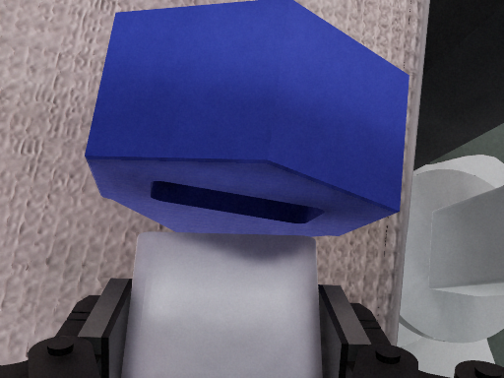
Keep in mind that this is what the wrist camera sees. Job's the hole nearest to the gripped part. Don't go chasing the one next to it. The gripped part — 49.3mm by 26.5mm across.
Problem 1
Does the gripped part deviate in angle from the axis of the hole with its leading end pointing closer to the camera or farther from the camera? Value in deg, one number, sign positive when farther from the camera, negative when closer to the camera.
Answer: 15.2
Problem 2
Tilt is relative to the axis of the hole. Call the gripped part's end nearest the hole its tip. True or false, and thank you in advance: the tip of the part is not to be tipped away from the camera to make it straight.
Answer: True
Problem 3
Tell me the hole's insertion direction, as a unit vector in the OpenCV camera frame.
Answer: [0.13, -0.96, 0.24]
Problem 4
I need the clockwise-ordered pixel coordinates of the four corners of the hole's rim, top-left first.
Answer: [150, 179], [329, 210], [303, 224], [150, 199]
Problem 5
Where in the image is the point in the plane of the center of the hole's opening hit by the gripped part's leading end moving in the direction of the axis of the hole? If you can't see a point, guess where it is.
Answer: [234, 203]
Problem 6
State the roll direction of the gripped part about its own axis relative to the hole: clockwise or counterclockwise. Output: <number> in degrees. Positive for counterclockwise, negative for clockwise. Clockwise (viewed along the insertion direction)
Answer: 9.2
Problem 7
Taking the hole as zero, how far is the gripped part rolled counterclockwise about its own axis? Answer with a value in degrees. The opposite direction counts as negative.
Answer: 9.2
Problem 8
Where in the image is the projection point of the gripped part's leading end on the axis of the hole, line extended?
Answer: [227, 253]
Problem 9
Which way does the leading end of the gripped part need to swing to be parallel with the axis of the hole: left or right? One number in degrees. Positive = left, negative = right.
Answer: -5.9
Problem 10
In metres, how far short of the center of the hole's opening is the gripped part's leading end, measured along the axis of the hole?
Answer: 0.0148 m
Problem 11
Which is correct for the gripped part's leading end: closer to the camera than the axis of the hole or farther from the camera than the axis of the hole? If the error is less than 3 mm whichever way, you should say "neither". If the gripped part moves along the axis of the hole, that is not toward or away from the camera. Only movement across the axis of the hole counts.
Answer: neither
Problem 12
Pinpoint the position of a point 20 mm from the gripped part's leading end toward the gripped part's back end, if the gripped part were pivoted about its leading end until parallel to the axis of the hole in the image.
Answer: [216, 322]
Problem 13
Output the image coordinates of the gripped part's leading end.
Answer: [227, 252]
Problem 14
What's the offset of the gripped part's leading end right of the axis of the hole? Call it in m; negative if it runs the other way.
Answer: -0.0001
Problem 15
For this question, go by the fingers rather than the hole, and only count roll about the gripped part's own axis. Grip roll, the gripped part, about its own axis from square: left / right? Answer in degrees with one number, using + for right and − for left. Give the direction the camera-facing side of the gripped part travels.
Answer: -1.4
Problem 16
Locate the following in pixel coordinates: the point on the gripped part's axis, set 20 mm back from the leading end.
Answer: [224, 320]
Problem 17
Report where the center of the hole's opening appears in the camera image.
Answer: [234, 204]
